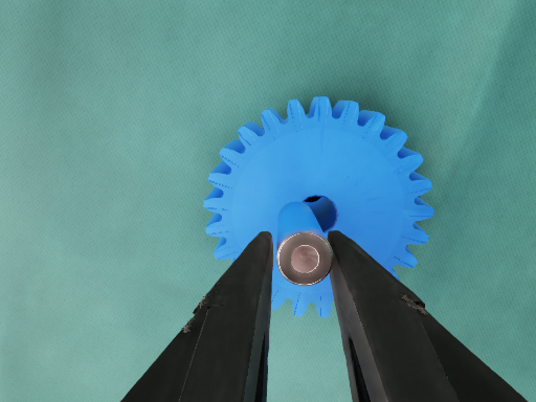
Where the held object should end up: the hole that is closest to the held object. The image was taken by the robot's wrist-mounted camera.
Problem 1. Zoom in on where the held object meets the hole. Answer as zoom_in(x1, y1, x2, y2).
zoom_in(240, 170, 370, 300)
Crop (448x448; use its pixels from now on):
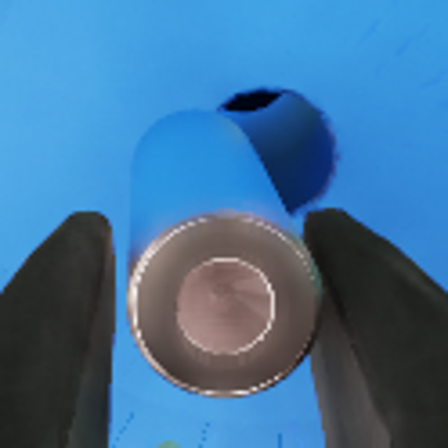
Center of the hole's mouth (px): [267, 156]
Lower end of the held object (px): [193, 170]
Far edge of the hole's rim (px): [278, 218]
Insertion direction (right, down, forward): [0.04, -0.24, 0.97]
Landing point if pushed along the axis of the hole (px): [191, 144]

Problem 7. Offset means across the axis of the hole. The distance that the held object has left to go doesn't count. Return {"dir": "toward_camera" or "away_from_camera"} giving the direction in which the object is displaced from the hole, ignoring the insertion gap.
{"dir": "toward_camera"}

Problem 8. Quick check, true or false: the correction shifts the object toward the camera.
False

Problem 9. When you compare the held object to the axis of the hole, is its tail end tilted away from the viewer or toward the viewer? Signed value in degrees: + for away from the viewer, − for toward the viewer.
-7

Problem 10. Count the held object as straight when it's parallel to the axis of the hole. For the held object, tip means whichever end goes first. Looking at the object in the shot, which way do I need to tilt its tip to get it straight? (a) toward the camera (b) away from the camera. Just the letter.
a

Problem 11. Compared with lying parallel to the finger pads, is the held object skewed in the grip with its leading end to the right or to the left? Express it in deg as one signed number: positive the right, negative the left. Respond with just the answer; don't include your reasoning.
-2

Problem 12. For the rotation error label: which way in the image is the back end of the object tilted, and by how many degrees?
Right, 2°

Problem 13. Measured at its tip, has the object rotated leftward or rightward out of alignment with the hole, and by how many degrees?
Leftward, 2°
